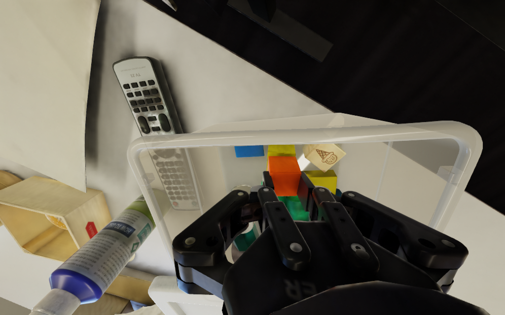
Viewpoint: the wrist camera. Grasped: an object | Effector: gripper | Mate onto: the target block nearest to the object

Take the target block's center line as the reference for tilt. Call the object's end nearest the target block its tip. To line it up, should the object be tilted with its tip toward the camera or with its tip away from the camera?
Tilt it 8.1° with its tip away from the camera.
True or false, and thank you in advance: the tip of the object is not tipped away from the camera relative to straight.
True
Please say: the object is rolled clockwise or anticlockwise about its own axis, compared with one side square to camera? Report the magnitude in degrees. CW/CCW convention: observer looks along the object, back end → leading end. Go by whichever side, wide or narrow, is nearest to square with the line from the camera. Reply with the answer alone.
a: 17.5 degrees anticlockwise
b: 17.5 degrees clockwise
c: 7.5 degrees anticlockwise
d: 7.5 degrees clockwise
b
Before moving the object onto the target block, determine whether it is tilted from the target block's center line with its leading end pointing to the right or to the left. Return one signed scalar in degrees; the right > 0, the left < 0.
-8.6
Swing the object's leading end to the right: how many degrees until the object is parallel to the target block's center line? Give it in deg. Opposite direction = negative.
8.6
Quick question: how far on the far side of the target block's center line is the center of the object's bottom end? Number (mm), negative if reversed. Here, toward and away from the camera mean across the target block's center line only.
0.0
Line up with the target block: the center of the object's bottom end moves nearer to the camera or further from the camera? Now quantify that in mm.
0.0 mm
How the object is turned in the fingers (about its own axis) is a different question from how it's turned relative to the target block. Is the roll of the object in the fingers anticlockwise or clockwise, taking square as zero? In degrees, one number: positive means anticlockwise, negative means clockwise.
0.1
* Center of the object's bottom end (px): (280, 167)
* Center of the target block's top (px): (280, 165)
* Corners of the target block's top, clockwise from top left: (267, 151), (296, 153), (293, 177), (266, 175)
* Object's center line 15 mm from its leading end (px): (282, 176)
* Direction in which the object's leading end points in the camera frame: [-0.02, -0.56, 0.83]
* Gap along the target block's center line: 5.5 mm
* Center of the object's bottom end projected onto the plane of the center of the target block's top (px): (280, 164)
